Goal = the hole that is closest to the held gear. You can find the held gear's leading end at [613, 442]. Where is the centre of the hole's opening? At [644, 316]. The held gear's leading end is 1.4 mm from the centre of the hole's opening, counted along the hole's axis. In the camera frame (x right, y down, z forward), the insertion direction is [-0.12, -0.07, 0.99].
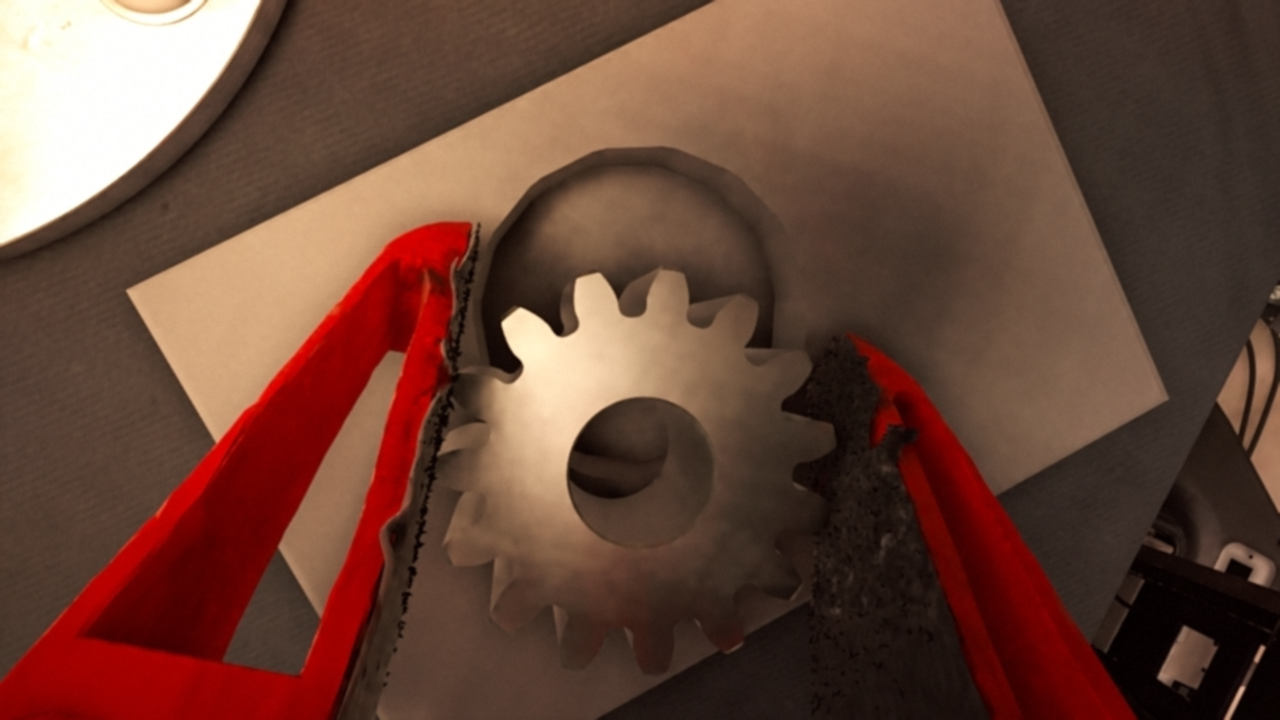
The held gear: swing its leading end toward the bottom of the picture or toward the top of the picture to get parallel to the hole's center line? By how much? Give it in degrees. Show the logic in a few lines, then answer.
Leading end at [613, 442]
20 mm back along its center line: [634, 464]
If it were straight, that would be at [629, 474]
The difference has a component of 9.6 px toward the top of the picture
At about 9.1 px/mm, that's 9.6 / 9.1 = 1.1 mm
Its back end leans asin(1.1 / 20) = 3° that way, so its leading end points toward the bottom of the picture
Final answer: up, 3 deg

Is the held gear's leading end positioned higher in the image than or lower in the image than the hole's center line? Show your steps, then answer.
Leading end at [613, 442], hole at [644, 316]
Gap along the axis ≈ 1.4 mm
Pushed straight in, it lands at [612, 440]
Its miss has a component of 123.4 px toward the bottom of the picture
Scale that way ≈ 7.43 px/mm
Offset = 123.4 / 7.43 = 16.6 mm
Final answer: lower

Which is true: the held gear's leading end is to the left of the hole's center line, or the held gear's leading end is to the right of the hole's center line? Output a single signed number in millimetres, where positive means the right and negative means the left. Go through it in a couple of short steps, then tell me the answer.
Leading end at [613, 442], hole at [644, 316]
Gap along the axis ≈ 1.4 mm
Pushed straight in, it lands at [612, 440]
Its miss has a component of 32.5 px to the left
Scale that way ≈ 7.42 px/mm
Offset = 32.5 / 7.42 = 4.4 mm
Final answer: -4.4

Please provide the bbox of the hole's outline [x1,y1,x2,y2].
[473, 146, 806, 480]

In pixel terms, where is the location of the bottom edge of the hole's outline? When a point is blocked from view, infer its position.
[644, 483]

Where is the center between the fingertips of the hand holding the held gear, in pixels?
[653, 333]

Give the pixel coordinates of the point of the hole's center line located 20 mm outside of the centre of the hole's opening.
[667, 320]

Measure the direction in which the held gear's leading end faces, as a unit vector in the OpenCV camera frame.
[-0.15, -0.02, 0.99]

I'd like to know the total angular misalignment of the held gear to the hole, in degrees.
3 deg
